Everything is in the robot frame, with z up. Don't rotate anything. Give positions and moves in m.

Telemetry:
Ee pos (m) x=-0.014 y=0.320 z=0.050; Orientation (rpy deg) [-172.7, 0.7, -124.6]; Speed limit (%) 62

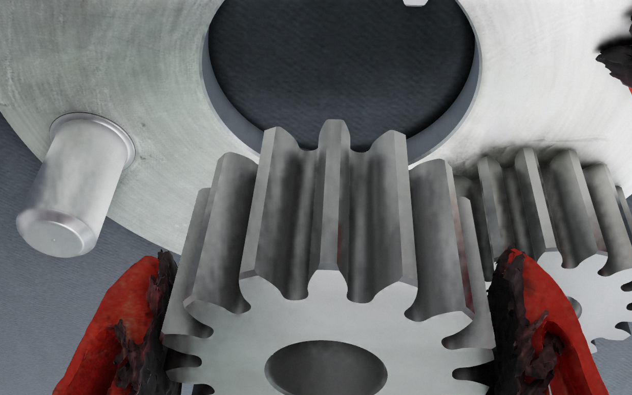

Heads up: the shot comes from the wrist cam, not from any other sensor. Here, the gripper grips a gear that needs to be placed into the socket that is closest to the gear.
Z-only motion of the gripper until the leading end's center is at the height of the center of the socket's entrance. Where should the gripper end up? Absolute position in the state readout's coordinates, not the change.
x=-0.014 y=0.320 z=0.019
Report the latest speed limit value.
62%
